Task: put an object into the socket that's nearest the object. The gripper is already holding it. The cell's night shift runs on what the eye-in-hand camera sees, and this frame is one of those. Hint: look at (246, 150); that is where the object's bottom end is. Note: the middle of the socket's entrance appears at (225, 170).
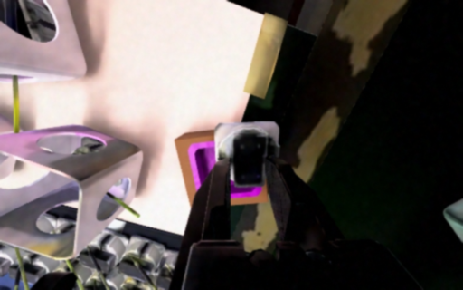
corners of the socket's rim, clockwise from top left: (193, 149), (251, 142), (256, 191), (203, 196)
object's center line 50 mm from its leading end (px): (255, 181)
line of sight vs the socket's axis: 26.6°
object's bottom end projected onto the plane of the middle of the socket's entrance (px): (245, 148)
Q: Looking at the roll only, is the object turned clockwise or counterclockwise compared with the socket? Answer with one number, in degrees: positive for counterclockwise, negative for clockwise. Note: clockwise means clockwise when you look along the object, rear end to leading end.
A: -6.2
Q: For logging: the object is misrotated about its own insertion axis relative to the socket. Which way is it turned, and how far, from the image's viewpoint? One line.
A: clockwise 6.2 degrees
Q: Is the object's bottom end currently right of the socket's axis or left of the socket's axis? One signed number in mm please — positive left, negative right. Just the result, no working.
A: -16.7
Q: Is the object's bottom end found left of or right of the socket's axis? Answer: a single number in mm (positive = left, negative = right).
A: -16.7
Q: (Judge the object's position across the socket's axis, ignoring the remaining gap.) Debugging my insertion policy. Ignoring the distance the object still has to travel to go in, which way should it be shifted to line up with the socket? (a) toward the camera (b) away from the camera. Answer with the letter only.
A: b
